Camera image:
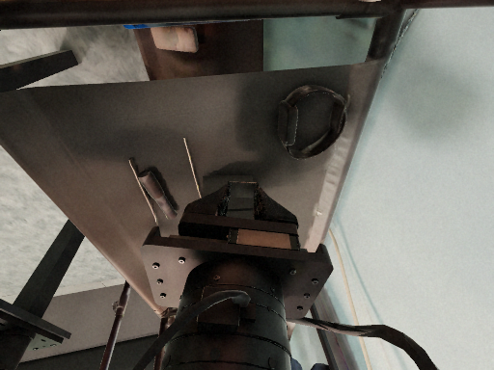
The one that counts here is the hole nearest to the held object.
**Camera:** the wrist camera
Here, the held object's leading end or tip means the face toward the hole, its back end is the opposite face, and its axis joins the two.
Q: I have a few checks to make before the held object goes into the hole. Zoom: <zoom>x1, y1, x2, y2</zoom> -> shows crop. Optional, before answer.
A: <zoom>190, 150, 290, 250</zoom>
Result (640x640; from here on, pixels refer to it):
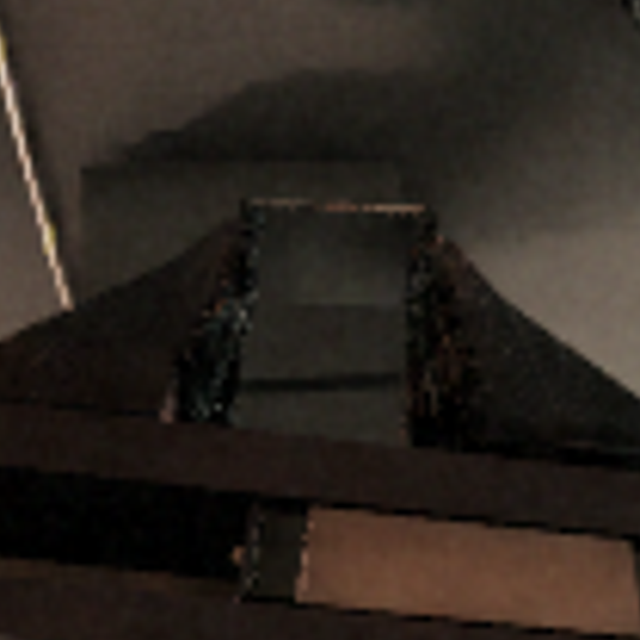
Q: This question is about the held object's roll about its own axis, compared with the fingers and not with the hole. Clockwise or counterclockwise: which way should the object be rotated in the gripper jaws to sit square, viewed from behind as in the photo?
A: Clockwise
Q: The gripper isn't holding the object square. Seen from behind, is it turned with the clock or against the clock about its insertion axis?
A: It's turned against the clock.
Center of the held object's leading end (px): (330, 302)
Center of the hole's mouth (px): (322, 383)
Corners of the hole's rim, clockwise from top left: (227, 380), (411, 372), (415, 386), (229, 396)
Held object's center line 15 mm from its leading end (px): (339, 230)
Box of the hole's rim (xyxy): [227, 372, 415, 396]
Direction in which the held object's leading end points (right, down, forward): [-0.11, 0.78, 0.62]
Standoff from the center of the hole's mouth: 19 mm
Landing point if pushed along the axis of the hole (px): (320, 385)
